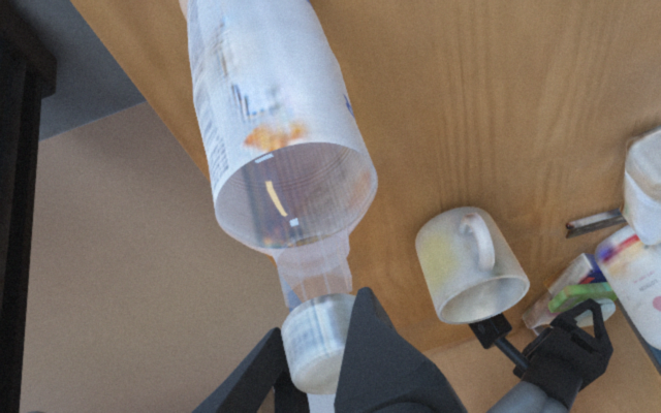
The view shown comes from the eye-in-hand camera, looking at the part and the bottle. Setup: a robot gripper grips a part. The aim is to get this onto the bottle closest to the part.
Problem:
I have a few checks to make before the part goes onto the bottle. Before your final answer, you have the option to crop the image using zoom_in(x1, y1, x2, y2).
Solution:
zoom_in(250, 220, 420, 390)
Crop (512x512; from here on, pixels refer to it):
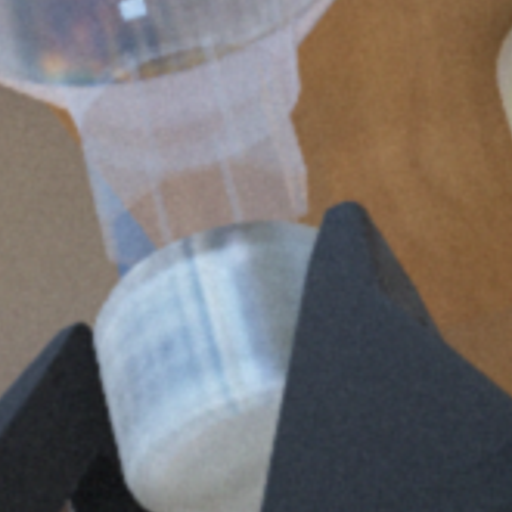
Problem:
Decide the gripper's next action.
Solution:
Swing the part's rear end 7° further from the camera, pivoting on its leading end. Move the part 0.2 cm nearer to the camera. Then guide it straight on.
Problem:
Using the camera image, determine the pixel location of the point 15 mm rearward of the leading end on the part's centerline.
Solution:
(261, 421)
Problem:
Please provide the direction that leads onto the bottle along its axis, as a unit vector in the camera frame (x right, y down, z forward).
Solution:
[-0.24, -0.78, 0.58]
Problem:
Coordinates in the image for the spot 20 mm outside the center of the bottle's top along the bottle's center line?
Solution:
(251, 389)
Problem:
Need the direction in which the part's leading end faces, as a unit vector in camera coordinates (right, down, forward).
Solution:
[-0.23, -0.70, 0.67]
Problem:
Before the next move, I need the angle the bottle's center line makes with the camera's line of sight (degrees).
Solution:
62°
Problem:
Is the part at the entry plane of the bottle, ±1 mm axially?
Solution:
No
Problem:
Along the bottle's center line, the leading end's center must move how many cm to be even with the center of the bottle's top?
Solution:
0.9 cm
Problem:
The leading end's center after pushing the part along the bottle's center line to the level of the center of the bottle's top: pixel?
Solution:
(209, 223)
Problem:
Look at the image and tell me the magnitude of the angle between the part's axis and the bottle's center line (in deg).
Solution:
7°
